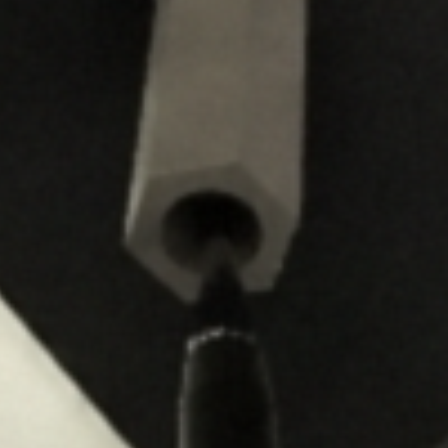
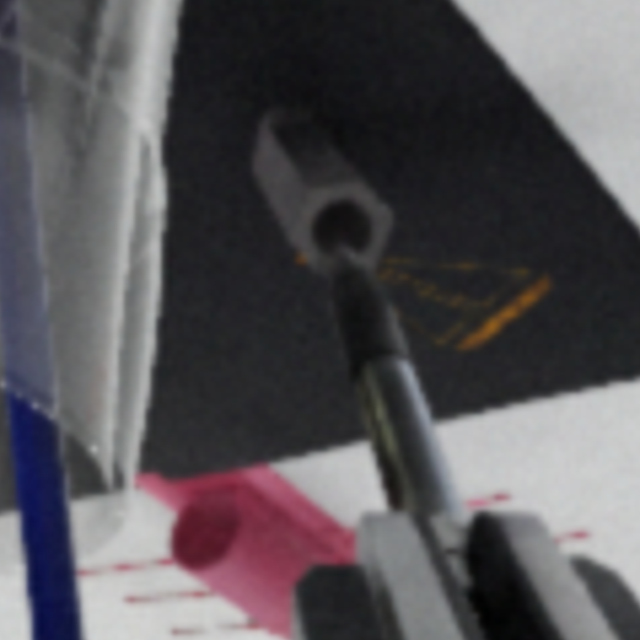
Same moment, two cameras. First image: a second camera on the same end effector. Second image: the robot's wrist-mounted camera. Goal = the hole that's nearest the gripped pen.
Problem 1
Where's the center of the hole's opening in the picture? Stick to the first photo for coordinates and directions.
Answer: (211, 233)

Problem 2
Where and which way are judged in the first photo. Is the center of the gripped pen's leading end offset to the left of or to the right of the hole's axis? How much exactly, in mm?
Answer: right, 0.9 mm

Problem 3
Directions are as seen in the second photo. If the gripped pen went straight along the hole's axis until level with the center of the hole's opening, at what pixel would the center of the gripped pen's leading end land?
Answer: (335, 242)

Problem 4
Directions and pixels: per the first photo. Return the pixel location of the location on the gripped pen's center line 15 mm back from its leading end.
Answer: (223, 332)

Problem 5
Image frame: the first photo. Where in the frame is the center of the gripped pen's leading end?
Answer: (219, 243)

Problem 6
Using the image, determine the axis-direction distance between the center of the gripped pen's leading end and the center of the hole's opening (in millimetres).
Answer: 4.8 mm

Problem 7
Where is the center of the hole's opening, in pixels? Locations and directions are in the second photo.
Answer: (342, 230)

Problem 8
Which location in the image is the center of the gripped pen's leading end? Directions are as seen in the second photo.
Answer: (339, 249)

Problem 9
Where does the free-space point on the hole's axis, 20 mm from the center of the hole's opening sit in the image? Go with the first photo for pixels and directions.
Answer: (201, 351)

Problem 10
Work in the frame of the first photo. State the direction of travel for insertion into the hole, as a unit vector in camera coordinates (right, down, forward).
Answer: [0.04, -0.57, 0.82]

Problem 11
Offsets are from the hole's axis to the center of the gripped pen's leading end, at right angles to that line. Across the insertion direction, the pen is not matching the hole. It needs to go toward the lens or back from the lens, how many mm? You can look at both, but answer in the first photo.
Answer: Back from the lens, 2.1 mm.

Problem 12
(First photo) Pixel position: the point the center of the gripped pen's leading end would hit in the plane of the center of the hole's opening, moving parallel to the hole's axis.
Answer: (221, 216)

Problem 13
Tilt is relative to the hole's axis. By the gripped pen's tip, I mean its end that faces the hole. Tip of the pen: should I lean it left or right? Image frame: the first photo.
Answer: Right.

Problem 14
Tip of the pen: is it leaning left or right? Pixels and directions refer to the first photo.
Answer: Left.

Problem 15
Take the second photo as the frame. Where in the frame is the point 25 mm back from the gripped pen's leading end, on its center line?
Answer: (353, 290)
